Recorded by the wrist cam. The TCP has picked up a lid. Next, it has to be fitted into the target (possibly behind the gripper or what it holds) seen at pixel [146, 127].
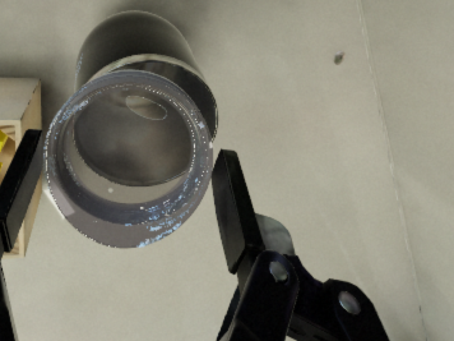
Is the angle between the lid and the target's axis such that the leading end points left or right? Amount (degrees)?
right, 4 deg
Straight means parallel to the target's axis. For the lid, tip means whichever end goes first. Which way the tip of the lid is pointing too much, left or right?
It points too much to the right.
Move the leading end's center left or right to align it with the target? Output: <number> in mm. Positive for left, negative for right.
-10
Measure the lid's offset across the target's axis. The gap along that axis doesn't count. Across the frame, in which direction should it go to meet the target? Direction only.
right
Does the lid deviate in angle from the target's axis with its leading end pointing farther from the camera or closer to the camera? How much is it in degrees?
farther, 9 deg
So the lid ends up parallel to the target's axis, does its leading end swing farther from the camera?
no
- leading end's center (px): (129, 139)
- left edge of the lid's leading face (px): (57, 149)
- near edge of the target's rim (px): (137, 62)
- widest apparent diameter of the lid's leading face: 147 px
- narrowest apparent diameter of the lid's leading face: 136 px
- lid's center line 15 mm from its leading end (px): (128, 158)
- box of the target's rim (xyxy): [75, 62, 215, 184]
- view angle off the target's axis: 38 deg
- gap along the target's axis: 9 mm
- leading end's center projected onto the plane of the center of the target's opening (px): (128, 128)
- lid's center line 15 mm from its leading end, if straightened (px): (132, 162)
